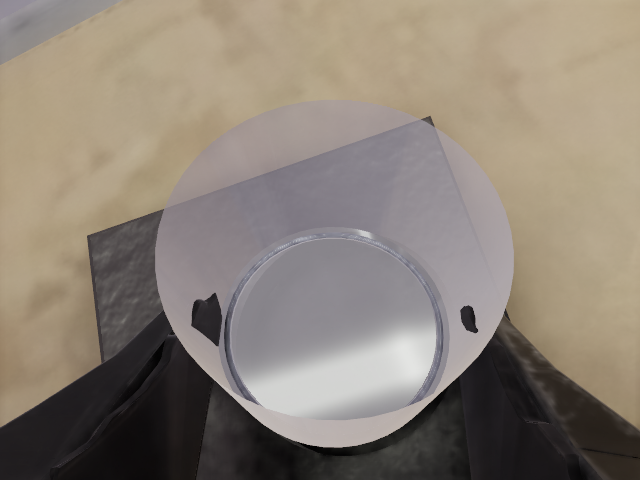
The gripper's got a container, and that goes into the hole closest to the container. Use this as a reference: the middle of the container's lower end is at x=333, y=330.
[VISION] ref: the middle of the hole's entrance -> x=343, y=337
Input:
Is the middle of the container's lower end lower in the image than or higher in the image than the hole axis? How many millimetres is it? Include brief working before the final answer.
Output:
Leading end at x=333, y=330, hole at x=343, y=337
Gap along the axis ≈ 10.1 mm
Pushed straight in, it lands at x=341, y=339
Its miss has a component of 2.8 px down in the image
Scale that way ≈ 4.0 px/mm
Offset = 2.8 / 4.0 = 0.7 mm
=> lower, 0.7 mm

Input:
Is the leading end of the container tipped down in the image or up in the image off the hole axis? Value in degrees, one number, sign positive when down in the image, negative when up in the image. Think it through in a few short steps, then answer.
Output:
Leading end at x=333, y=330
30 mm back along its center line: x=333, y=277
If it were straight, that would be at x=300, y=294
The difference has a component of 16.2 px up in the image
At about 5.0 px/mm, that's 16.2 / 5.0 = 3.2 mm
Its top leans asin(3.2 / 30) = 6° that way, so its leading end points down in the image
=> 6

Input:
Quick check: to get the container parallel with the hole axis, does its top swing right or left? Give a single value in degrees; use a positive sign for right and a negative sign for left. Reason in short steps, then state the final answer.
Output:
Leading end at x=333, y=330
30 mm back along its center line: x=333, y=277
If it were straight, that would be at x=300, y=294
The difference has a component of 31.8 px right
At about 5.09 px/mm, that's 31.8 / 5.09 = 6.2 mm
Its top leans asin(6.2 / 30) = 12° that way, so its leading end points left
=> -12
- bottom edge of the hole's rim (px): x=344, y=456
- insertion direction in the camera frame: [0.23, 0.35, 0.91]
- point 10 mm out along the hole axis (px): x=334, y=327
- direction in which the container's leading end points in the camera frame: [0.02, 0.46, 0.89]
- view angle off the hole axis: 17°
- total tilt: 14°
